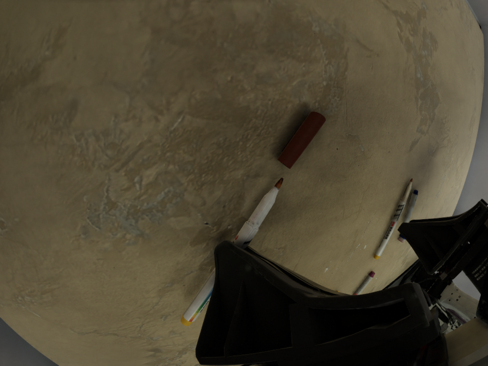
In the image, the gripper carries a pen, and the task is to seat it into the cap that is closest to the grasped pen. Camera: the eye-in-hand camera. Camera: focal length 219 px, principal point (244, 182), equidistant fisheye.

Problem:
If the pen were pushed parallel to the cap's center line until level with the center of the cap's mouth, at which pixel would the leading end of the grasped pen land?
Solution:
(289, 168)
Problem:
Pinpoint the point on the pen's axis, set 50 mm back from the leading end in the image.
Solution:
(241, 241)
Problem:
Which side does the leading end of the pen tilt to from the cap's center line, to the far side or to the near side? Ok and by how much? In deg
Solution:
Unclear from this view: probably between 10.0° to the near side and 26.0° to the far side. A closer look or another angle would help.
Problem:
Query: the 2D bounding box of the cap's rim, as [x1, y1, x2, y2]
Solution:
[278, 160, 289, 168]
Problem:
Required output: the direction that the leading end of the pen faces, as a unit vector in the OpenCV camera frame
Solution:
[0.53, -0.85, -0.07]
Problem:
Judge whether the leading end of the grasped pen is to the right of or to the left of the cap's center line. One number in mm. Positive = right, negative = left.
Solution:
+5
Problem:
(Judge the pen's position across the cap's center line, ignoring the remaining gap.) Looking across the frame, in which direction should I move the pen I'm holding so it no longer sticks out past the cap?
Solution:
To the left.
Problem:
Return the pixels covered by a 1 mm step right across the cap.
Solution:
1.5
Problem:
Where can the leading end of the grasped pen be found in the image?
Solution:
(282, 177)
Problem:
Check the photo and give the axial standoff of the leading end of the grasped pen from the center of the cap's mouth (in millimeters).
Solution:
7 mm
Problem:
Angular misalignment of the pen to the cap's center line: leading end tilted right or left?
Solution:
Left
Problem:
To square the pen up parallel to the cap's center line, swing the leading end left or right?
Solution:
Right
